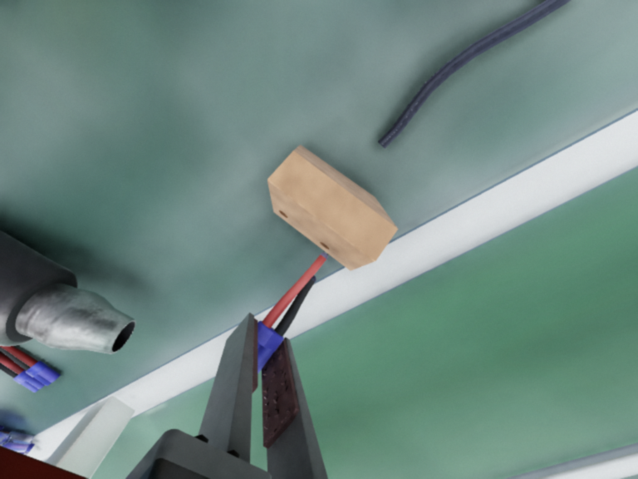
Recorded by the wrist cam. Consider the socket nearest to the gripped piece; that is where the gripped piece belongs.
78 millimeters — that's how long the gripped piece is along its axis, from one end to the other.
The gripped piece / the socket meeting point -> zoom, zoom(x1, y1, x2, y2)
zoom(270, 220, 370, 320)
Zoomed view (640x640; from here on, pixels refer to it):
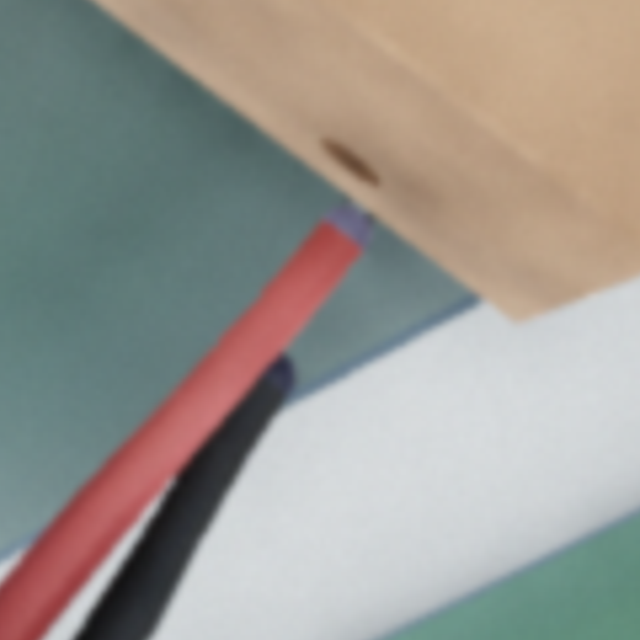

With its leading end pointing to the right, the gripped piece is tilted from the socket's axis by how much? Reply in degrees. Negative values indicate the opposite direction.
-1

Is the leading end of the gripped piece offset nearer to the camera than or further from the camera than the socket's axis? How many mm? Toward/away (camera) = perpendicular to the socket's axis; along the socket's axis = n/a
Hard to tell from this view: probably between 6 mm nearer and 4 mm further. I'd look again from closer, or from another side.

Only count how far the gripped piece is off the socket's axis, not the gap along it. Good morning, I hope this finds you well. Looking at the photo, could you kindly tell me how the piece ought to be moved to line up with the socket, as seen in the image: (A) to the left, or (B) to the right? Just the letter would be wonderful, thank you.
A

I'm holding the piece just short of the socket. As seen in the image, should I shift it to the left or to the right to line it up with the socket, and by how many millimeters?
To the left, 4 mm

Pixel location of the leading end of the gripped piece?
(360, 211)

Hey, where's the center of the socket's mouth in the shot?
(350, 162)

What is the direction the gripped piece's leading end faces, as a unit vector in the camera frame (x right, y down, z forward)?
[0.59, -0.78, 0.21]

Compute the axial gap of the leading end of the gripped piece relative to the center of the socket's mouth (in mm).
4 mm

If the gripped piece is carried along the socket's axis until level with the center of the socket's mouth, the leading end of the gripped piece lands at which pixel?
(385, 179)

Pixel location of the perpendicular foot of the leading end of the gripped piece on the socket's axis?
(325, 194)

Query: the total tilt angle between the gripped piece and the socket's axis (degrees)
1°
